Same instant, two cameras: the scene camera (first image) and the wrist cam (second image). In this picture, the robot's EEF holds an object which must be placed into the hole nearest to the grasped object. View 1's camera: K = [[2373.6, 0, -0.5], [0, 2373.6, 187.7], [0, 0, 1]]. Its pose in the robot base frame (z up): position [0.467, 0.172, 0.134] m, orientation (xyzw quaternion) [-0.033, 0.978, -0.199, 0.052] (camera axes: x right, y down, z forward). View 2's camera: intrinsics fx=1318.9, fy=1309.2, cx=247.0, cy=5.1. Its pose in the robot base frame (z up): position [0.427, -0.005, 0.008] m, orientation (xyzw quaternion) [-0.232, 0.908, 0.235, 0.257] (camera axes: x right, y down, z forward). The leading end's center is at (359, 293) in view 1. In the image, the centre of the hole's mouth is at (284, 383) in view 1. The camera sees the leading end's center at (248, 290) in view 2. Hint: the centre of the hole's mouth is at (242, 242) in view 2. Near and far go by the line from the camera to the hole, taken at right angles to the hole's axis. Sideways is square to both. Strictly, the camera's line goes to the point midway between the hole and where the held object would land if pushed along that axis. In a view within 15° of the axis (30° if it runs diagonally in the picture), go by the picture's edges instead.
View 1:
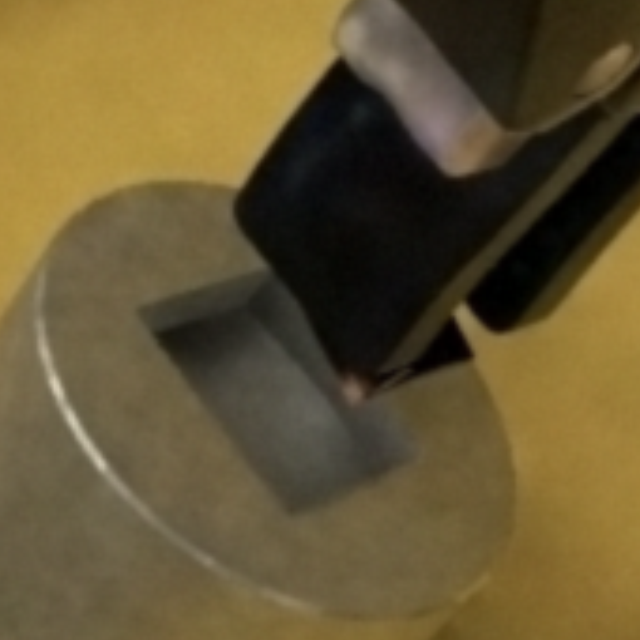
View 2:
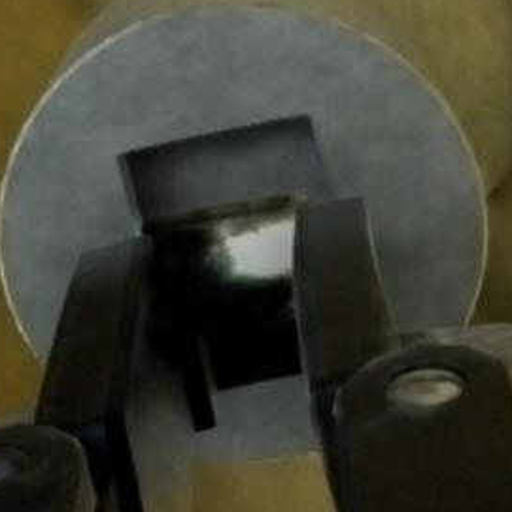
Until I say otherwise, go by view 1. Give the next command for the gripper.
Tilt the object's back end 10° to the left and 5° away from the viewer, pivoting on its leading end. Then guide it straight in.
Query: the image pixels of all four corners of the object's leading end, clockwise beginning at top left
(246, 215), (366, 185), (469, 368), (351, 408)
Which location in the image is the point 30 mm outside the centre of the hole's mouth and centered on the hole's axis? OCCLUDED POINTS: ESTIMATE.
(444, 188)
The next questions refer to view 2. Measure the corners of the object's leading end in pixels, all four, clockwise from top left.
(140, 216), (316, 186), (350, 360), (183, 387)
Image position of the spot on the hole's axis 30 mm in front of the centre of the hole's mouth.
(242, 365)
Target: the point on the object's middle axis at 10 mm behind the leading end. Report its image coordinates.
(250, 351)
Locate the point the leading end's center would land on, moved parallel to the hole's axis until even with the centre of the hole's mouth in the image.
(247, 239)
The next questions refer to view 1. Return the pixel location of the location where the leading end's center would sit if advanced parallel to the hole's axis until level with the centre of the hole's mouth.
(288, 380)
